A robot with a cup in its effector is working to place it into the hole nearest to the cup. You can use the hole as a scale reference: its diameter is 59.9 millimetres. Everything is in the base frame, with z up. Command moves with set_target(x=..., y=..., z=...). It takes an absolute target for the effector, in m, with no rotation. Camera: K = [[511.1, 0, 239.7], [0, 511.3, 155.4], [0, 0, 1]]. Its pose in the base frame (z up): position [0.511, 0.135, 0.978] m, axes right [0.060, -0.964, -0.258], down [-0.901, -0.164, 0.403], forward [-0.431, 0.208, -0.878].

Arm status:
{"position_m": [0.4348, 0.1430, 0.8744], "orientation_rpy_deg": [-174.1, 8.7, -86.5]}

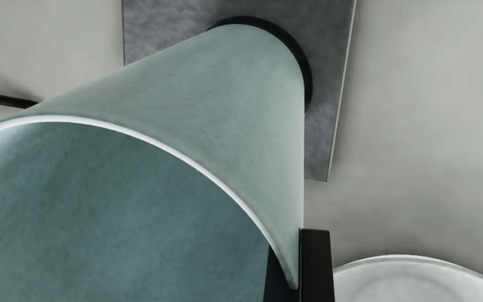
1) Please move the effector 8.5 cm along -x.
set_target(x=0.3498, y=0.1430, z=0.8744)
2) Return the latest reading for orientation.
[-174.1, 8.7, -86.5]
